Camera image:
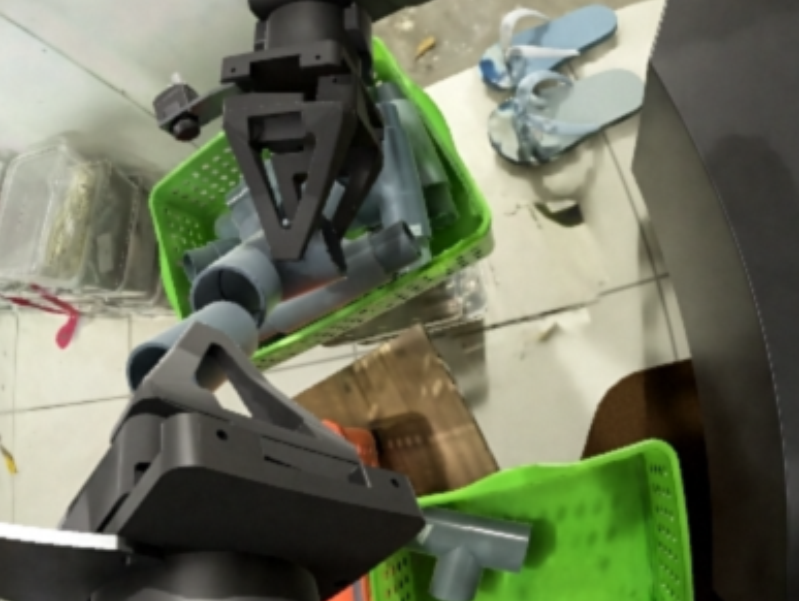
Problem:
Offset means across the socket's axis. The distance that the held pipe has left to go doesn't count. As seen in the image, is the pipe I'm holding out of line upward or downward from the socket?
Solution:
downward
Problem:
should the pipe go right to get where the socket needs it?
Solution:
no
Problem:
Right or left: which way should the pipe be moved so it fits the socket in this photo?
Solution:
left
